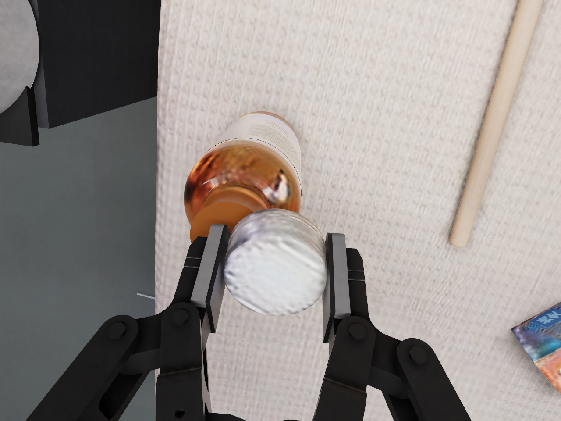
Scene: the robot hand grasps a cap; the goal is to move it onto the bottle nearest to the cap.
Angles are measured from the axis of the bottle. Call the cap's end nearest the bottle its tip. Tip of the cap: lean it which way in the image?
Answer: Right
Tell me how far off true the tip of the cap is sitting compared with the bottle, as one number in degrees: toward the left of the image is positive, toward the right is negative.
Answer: 3°
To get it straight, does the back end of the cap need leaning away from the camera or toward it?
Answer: Toward the camera
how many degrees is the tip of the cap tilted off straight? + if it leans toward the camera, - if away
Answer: +7°
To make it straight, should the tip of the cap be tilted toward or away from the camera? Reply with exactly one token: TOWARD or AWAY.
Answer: AWAY
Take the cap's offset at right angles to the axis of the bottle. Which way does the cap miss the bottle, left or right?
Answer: right
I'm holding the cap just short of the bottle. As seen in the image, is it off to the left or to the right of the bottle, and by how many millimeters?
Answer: To the right, 21.1 mm
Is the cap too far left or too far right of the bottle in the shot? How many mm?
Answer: Right, 21.1 mm
